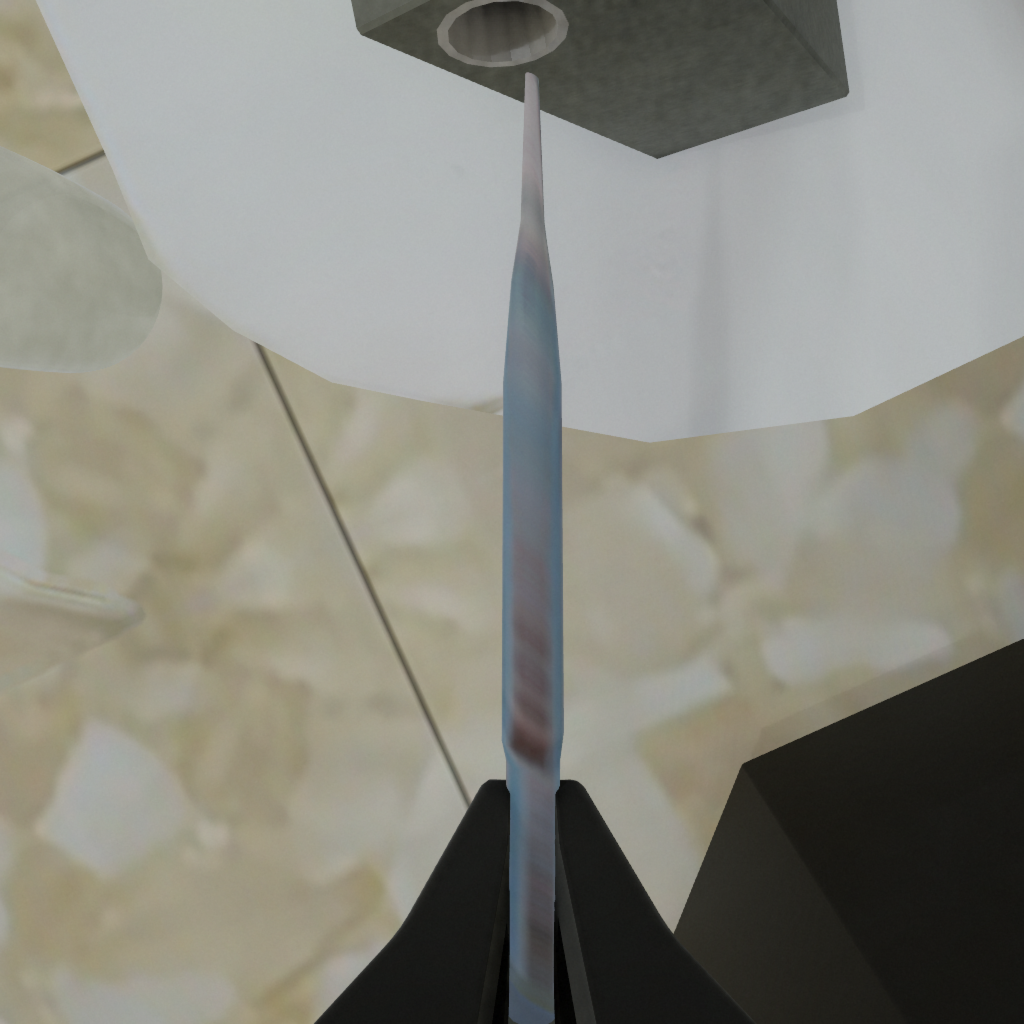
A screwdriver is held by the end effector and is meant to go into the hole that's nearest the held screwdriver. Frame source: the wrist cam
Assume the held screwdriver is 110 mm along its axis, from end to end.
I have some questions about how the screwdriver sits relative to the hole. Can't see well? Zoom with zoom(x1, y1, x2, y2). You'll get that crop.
zoom(350, 0, 820, 470)
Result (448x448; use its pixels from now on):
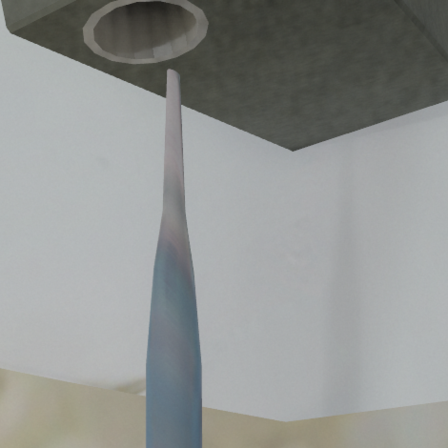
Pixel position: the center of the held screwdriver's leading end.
[173, 73]
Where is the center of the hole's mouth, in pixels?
[146, 32]
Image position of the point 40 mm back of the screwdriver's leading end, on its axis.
[173, 435]
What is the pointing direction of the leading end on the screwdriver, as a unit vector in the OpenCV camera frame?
[0.00, -0.99, -0.11]
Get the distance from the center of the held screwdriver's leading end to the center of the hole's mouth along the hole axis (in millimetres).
4.2 mm
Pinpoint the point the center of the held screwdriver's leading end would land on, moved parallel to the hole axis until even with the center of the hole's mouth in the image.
[166, 34]
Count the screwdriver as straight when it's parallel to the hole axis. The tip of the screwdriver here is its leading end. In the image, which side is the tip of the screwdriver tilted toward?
Right
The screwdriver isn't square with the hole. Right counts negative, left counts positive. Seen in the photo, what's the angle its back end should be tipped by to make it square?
-10.4°
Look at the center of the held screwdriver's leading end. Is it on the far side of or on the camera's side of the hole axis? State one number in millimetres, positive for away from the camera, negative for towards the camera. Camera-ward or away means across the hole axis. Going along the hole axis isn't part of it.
+1.6
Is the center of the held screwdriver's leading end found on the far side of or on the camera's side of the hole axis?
far side
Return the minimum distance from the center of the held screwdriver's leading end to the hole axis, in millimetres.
2.7 mm
